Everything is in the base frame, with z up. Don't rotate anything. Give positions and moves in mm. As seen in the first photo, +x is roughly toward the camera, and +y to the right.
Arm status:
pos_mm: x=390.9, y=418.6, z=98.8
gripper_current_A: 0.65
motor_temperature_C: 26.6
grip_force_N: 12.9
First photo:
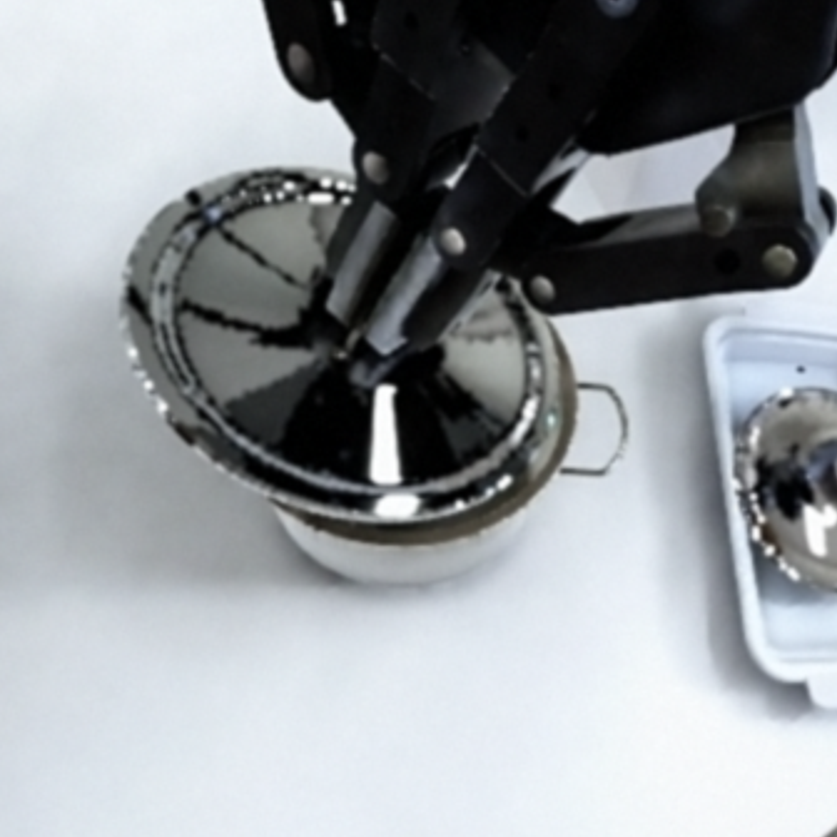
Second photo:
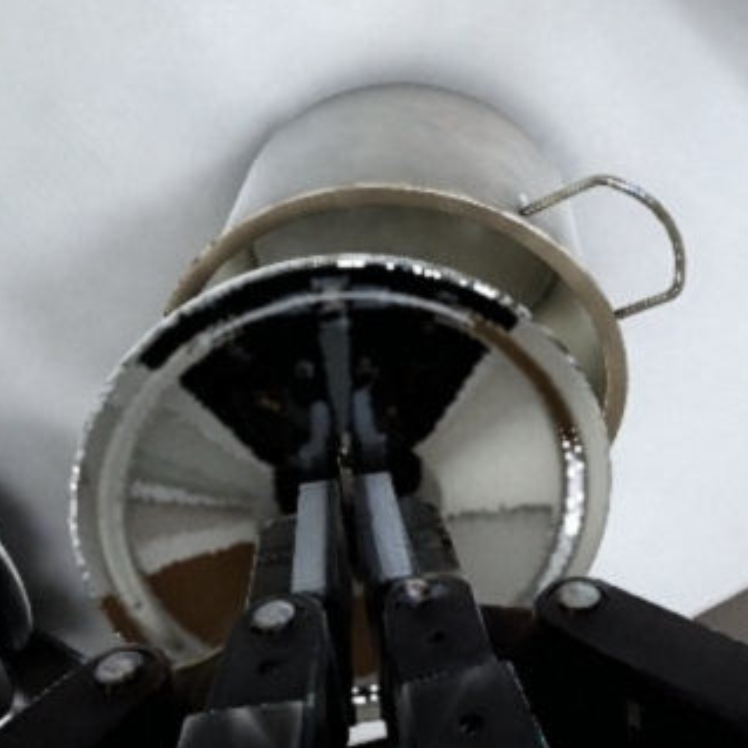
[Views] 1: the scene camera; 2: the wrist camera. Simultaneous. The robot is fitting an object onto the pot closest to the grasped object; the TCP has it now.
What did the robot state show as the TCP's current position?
x=390.9, y=418.6, z=98.8
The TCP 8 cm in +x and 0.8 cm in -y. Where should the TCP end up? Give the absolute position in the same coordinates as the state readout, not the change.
x=470.9, y=410.6, z=98.8
